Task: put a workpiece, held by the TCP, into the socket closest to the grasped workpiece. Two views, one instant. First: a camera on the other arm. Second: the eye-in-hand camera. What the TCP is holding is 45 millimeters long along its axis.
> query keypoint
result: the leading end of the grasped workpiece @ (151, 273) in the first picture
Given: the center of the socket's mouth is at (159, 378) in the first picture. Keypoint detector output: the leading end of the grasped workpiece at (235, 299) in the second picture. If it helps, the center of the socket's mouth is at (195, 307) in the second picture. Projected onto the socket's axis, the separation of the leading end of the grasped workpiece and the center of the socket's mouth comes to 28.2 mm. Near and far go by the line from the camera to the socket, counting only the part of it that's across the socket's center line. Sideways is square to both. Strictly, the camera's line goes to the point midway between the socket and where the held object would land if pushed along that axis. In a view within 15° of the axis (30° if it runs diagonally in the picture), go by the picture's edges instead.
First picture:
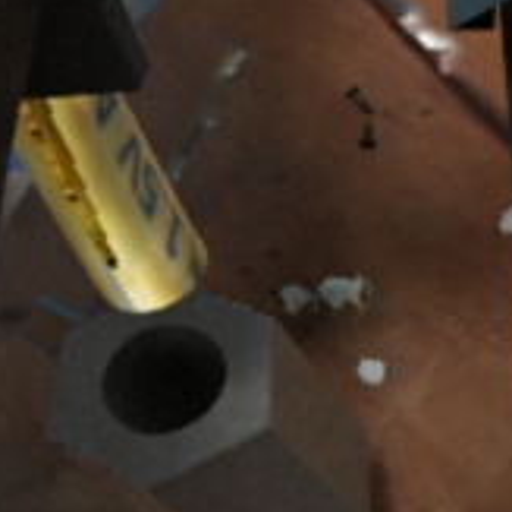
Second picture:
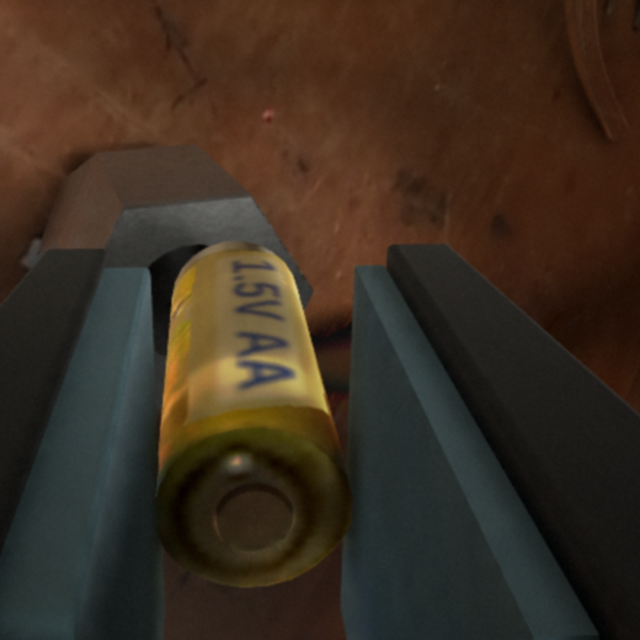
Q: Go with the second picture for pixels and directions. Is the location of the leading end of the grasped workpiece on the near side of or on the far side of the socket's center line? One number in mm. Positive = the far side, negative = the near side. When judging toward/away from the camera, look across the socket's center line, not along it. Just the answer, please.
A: -9.6

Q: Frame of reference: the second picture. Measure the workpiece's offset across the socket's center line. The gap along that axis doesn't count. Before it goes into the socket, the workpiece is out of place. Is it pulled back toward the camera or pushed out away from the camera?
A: Pulled back

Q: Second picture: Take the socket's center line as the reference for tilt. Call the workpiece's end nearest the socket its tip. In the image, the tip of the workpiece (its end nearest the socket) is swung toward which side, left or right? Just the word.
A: right

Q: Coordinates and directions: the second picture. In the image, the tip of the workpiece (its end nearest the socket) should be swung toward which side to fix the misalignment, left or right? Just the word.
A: left
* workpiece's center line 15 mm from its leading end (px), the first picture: (102, 188)
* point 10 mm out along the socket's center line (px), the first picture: (129, 346)
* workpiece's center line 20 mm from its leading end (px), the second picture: (241, 371)
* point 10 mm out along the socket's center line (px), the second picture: (209, 331)
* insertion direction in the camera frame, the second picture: [-0.21, -0.36, 0.91]
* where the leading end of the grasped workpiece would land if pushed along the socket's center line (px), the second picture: (191, 236)
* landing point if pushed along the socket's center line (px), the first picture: (236, 374)
